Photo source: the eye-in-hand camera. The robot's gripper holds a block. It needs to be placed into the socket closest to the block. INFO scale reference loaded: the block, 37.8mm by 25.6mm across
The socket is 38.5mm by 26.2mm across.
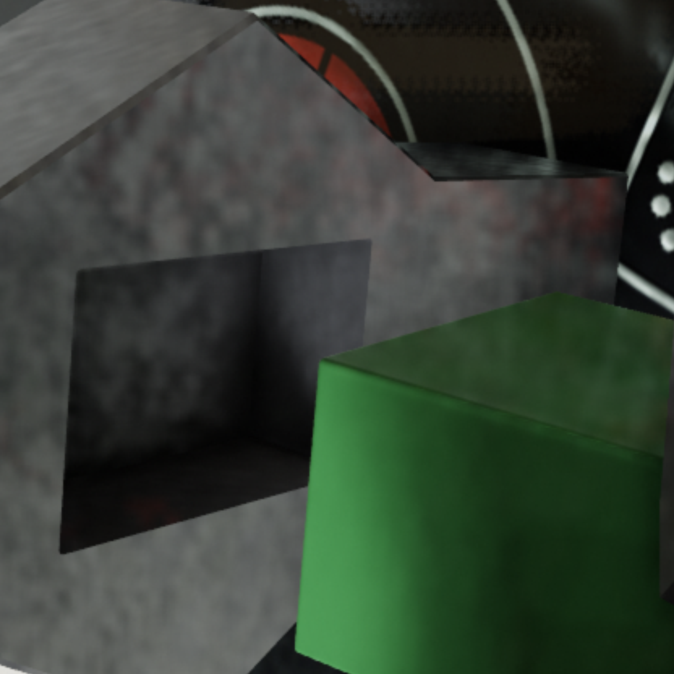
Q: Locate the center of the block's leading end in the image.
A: [436, 454]
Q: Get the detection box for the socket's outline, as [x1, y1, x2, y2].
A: [58, 238, 372, 556]
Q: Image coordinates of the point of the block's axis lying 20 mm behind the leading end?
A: [627, 515]
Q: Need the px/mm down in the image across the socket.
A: 10.3
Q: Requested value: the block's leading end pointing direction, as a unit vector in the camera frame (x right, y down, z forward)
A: [-0.85, -0.19, 0.49]
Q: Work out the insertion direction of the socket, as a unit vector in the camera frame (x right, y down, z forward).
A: [-0.80, -0.17, 0.57]
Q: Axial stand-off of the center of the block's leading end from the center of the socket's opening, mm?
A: 23.4 mm
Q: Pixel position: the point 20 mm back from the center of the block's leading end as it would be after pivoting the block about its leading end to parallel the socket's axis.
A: [617, 515]
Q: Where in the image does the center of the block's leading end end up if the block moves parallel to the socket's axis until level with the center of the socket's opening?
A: [256, 394]
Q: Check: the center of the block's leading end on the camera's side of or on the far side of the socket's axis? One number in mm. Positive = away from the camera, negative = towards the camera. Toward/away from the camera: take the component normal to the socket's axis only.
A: 4.2
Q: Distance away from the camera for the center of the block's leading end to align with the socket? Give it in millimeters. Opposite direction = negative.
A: -4.2
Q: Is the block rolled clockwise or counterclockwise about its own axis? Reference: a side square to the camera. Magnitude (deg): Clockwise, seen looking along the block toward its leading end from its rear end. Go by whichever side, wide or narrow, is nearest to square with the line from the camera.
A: counterclockwise, 23°
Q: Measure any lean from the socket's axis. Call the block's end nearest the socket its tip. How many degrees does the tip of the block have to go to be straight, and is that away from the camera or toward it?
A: 5°, away from the camera
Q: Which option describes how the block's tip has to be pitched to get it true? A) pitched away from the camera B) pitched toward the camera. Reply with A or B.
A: A
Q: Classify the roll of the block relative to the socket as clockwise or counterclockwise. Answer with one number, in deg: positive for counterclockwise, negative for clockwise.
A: 2
